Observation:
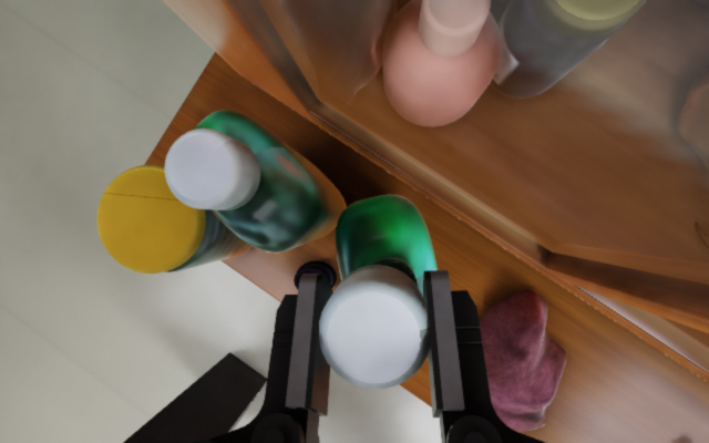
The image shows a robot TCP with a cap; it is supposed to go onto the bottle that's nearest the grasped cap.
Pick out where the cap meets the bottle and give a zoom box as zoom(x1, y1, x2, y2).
zoom(290, 240, 440, 390)
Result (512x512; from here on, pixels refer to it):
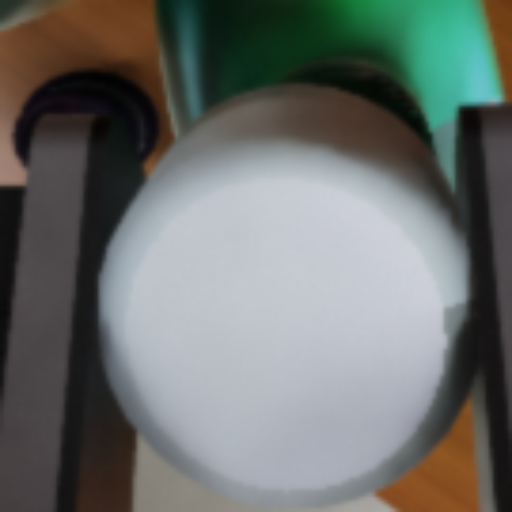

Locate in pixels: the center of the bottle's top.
(338,185)

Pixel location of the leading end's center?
(299,244)

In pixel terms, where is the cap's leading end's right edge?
(464,249)

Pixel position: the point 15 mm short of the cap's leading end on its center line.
(290,297)

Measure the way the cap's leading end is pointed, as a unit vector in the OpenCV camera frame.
[0.11, -0.07, 0.99]

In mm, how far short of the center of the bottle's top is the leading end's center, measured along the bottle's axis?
Hard to tell from nearly end-on: roughly 11 to 27 mm. A side view would settle it.

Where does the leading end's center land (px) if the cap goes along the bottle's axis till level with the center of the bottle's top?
(303,207)

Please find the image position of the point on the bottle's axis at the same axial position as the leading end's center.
(338,220)

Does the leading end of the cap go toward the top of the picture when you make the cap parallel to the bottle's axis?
No

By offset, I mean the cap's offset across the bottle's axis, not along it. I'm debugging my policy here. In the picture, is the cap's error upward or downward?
Downward

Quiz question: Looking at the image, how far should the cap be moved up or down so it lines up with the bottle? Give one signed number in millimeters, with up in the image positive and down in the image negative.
+2.4 mm

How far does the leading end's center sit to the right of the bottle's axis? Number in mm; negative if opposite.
-3.7

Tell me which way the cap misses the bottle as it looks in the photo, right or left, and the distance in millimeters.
Left, 3.7 millimeters
